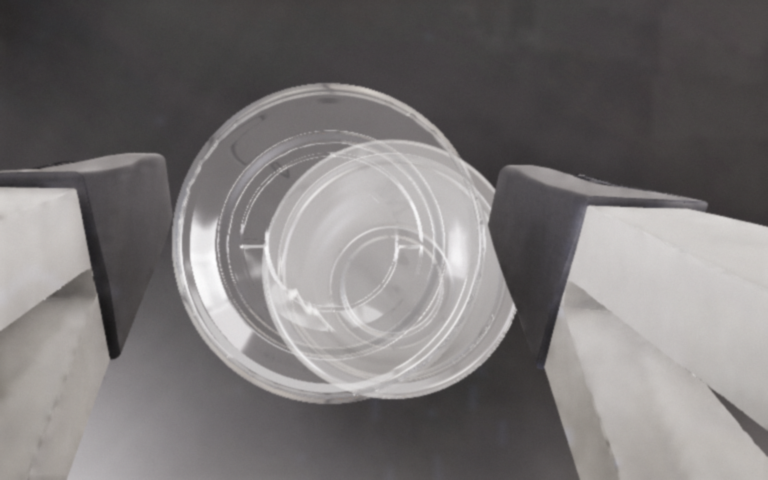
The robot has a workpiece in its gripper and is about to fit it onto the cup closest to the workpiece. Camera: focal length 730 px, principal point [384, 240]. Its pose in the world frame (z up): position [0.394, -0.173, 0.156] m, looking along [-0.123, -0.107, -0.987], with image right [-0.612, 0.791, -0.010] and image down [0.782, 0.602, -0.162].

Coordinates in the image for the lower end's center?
[331, 243]
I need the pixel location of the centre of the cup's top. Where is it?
[392, 264]
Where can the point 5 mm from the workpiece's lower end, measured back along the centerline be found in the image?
[331, 243]
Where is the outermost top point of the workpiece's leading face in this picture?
[333, 83]
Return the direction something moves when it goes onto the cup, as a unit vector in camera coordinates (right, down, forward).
[0.01, 0.16, 0.99]
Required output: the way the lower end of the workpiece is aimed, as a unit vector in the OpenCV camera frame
[-0.08, 0.00, 1.00]
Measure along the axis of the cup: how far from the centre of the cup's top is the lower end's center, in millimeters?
Hard to tell when looking along the axis: about 6 to 19 mm. A side view would settle it.
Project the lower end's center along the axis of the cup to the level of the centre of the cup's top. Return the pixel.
[337, 254]
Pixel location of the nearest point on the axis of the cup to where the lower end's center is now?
[392, 254]
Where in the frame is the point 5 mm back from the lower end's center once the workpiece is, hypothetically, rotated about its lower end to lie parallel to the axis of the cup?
[328, 238]
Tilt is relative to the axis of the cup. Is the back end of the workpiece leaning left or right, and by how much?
Right, 5°
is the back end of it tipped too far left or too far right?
right
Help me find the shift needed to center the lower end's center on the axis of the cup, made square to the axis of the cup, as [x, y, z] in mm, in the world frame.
[-4.3, 8.3, 0.0]
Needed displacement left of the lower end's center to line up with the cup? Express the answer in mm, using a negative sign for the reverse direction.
-9.2
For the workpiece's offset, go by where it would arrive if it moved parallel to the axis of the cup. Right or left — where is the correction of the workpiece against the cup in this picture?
Right
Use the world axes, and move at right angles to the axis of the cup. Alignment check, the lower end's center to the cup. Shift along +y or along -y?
+y
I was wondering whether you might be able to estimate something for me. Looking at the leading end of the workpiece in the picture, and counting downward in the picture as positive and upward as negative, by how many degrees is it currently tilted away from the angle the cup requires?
-9°
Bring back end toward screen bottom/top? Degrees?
Toward screen top, 9°
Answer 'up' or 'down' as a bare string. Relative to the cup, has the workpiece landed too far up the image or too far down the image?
up
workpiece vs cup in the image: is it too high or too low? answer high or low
high
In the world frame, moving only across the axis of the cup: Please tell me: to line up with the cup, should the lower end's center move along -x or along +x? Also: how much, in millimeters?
-x, 4.3 mm
